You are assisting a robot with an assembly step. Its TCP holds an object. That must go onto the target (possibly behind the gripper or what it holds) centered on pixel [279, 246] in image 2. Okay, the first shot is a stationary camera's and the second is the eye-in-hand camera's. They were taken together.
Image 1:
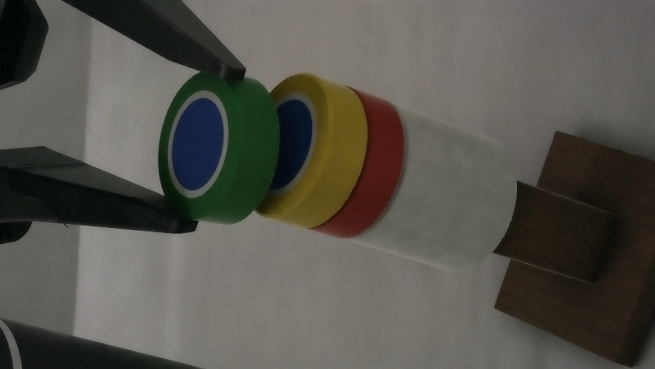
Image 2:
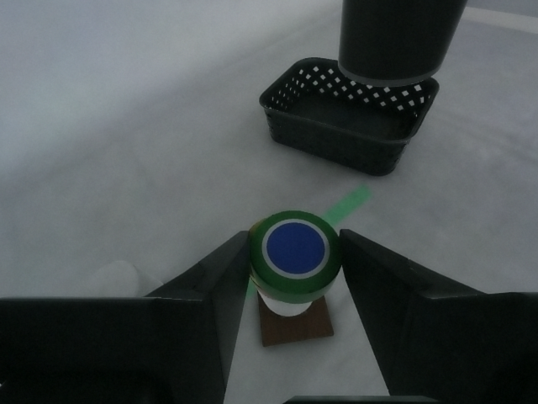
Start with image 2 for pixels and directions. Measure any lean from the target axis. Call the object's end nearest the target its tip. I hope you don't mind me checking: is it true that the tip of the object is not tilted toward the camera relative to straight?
No
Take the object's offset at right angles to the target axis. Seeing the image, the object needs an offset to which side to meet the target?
The left
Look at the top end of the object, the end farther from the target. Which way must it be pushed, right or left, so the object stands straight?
Left
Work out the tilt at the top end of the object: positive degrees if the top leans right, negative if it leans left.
+7°
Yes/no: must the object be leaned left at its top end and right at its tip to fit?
yes
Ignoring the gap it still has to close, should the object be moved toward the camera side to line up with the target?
No
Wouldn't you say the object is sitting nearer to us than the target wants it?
Yes
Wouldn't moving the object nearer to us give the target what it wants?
No
